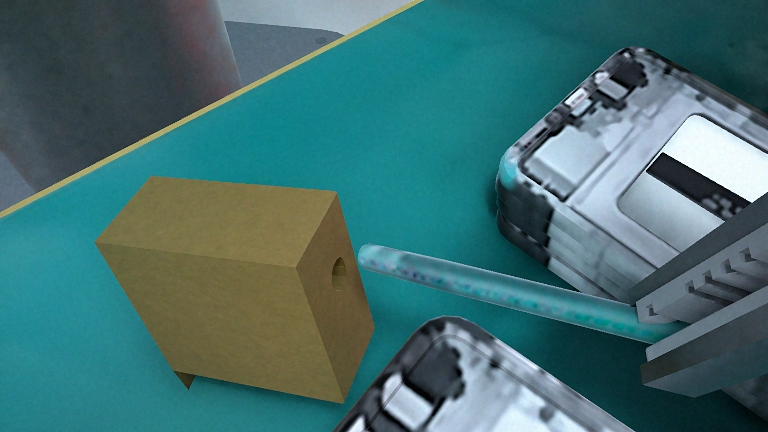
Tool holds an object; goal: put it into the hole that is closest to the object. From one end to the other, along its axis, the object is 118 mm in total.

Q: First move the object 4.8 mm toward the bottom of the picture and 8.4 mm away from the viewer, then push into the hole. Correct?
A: No. Tilt the object's tail end 7° toward the top of the picture and 3° toward the viewer, pivoting on its leading end. Then make that move, and push it straight in.
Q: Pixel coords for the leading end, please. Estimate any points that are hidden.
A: (361, 255)
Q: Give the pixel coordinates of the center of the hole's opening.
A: (339, 274)
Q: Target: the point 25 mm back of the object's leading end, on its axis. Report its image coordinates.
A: (473, 283)
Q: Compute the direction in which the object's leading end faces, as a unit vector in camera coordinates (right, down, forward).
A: [-0.93, -0.21, 0.31]
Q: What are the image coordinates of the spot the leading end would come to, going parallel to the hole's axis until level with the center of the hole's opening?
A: (327, 251)
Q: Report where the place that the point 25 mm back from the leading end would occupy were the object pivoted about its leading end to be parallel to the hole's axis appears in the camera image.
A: (474, 268)
